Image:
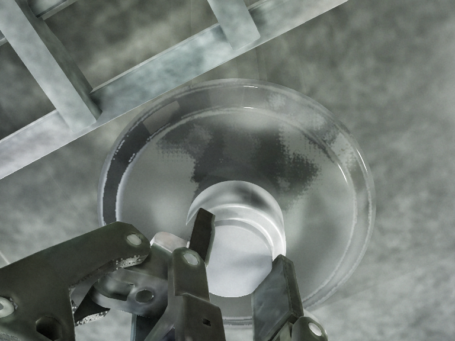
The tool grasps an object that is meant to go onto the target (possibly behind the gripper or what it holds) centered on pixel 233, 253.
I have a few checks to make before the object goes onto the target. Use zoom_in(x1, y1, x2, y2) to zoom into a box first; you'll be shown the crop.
zoom_in(160, 170, 300, 310)
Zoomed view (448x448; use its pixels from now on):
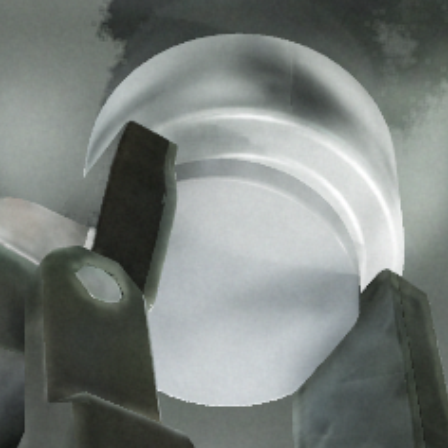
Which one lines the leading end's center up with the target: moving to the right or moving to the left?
Right
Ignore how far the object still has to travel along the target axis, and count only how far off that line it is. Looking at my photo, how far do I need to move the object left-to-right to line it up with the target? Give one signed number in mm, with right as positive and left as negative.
+1 mm
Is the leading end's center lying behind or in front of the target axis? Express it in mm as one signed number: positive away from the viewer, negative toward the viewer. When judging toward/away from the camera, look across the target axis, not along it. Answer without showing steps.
-3
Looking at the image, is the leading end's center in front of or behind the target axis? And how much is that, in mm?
3 mm in front
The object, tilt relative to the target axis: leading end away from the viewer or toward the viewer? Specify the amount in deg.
1° toward
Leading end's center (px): [225, 272]
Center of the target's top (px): [236, 268]
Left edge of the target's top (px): [113, 261]
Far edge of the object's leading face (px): [219, 381]
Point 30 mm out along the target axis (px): [229, 410]
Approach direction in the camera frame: [0.04, -0.38, 0.93]
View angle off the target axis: 32°
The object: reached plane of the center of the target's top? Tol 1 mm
No
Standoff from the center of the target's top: 5 mm
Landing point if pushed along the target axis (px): [226, 250]
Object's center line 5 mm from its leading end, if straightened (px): [223, 294]
